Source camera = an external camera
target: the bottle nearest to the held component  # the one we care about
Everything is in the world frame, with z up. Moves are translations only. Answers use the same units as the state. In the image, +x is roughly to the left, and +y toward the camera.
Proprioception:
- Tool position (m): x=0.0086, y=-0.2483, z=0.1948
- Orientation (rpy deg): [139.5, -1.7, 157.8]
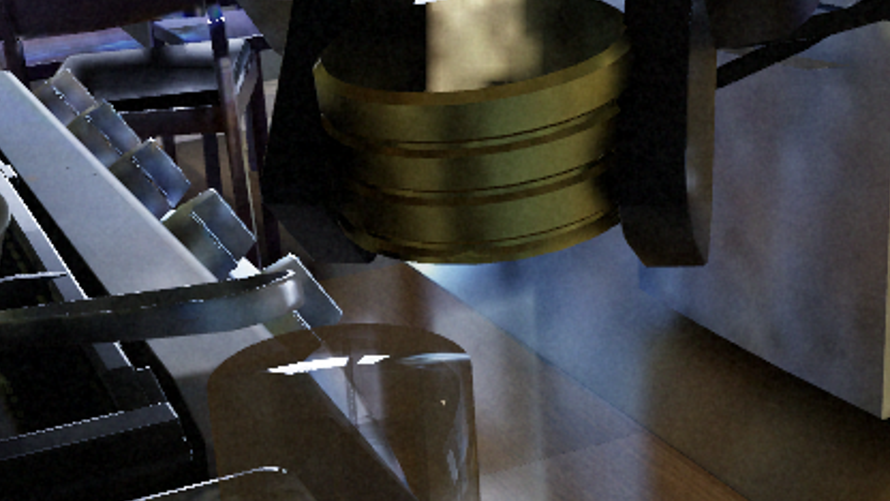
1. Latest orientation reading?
[139.5, -1.7, 157.8]

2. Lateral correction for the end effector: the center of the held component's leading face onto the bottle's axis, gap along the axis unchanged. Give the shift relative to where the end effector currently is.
x=0.0185, y=-0.0076, z=0.0000

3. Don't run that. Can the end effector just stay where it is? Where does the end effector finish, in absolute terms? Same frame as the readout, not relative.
x=0.0086, y=-0.2483, z=0.1948
